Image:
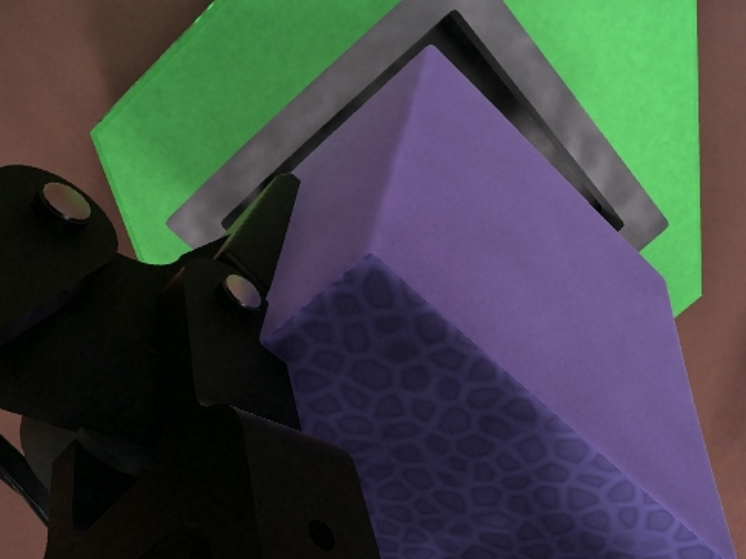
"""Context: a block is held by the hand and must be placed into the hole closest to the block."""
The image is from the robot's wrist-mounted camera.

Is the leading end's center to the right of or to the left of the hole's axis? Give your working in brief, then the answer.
Leading end at [427, 266], hole at [432, 224]
Gap along the axis ≈ 23.3 mm
Pushed straight in, it lands at [403, 225]
Its miss has a component of 28.3 px left
Scale that way ≈ 4.56 px/mm
Offset = 28.3 / 4.56 = 6.2 mm
Answer: Left

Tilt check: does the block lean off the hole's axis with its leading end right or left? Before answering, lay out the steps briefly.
Leading end at [427, 266]
50 mm back along its center line: [392, 476]
If it were straight, that would be at [514, 415]
The difference has a component of 112.9 px left
At about 7.52 px/mm, that's 112.9 / 7.52 = 15.0 mm
Its tail end leans asin(15.0 / 50) = 17° that way, so its leading end points right
Answer: Right

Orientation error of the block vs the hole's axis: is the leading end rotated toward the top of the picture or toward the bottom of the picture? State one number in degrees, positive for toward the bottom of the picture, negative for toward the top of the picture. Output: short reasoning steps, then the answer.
Leading end at [427, 266]
50 mm back along its center line: [392, 476]
If it were straight, that would be at [514, 415]
The difference has a component of 66.3 px toward the bottom of the picture
At about 6.36 px/mm, that's 66.3 / 6.36 = 10.4 mm
Its tail end leans asin(10.4 / 50) = 12° that way, so its leading end points toward the top of the picture
Answer: -12

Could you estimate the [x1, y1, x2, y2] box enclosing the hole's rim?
[218, 0, 626, 403]

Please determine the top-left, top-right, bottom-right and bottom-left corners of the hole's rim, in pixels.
[218, 223], [450, 0], [626, 225], [417, 403]

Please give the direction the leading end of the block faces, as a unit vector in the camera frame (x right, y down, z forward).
[0.15, -0.59, 0.79]

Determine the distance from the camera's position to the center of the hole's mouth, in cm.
16.3 cm
